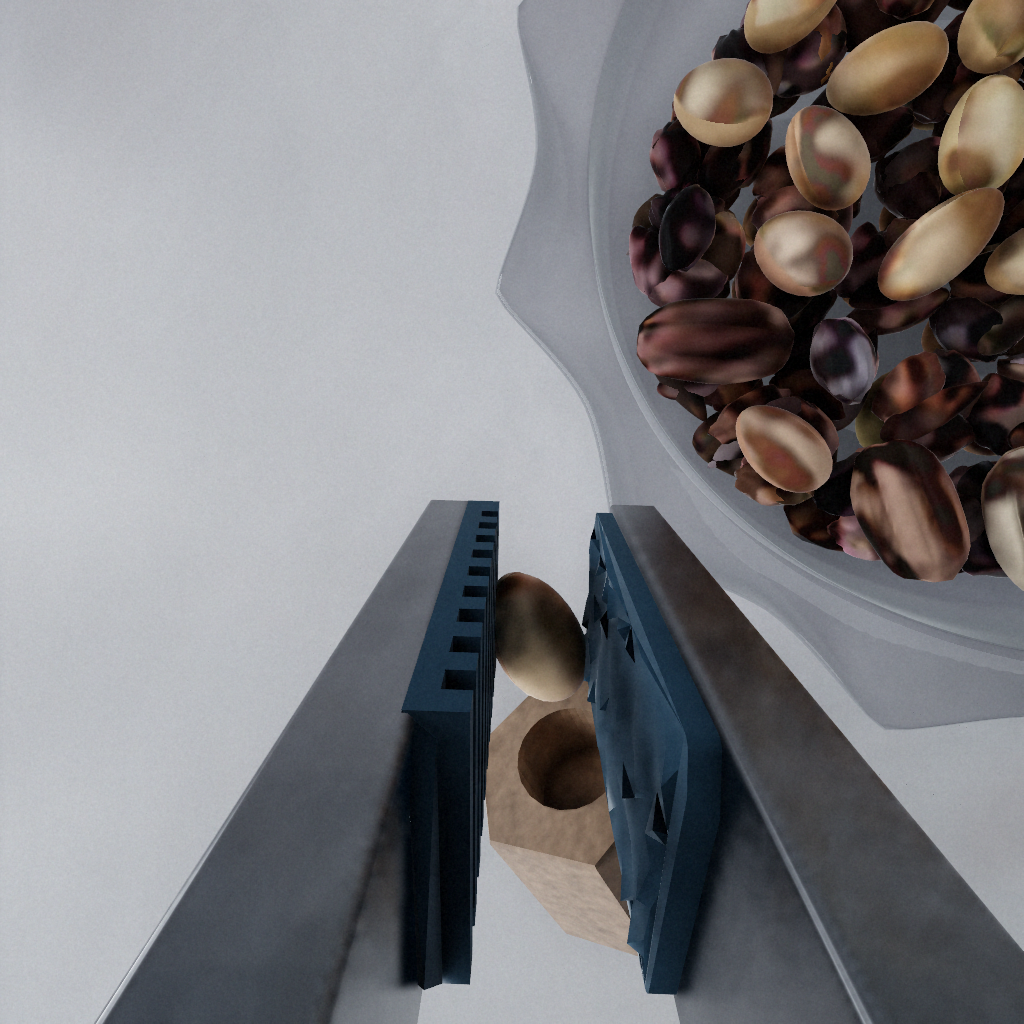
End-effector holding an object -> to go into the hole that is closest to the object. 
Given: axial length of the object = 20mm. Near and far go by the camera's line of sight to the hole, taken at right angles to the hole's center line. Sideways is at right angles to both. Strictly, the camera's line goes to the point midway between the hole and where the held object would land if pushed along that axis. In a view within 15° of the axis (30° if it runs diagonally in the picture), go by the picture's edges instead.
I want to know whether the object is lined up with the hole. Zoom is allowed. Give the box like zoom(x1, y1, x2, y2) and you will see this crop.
zoom(430, 530, 790, 890)
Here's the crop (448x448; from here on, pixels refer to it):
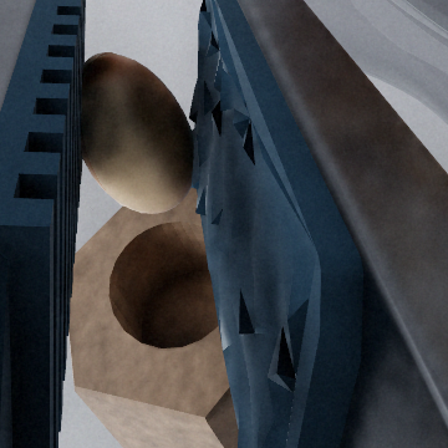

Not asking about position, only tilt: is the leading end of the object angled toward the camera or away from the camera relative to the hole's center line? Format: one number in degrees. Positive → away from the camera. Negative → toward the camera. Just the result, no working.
-7.4

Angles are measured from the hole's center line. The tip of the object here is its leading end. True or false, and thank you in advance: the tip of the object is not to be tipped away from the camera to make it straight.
False

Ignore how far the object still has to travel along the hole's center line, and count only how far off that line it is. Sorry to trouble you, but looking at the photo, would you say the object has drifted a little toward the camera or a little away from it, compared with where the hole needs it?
toward

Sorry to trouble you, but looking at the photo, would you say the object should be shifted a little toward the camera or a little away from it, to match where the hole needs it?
away
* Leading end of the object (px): (162, 200)
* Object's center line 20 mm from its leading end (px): (99, 60)
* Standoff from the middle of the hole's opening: 16 mm
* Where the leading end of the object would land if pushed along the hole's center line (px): (205, 277)
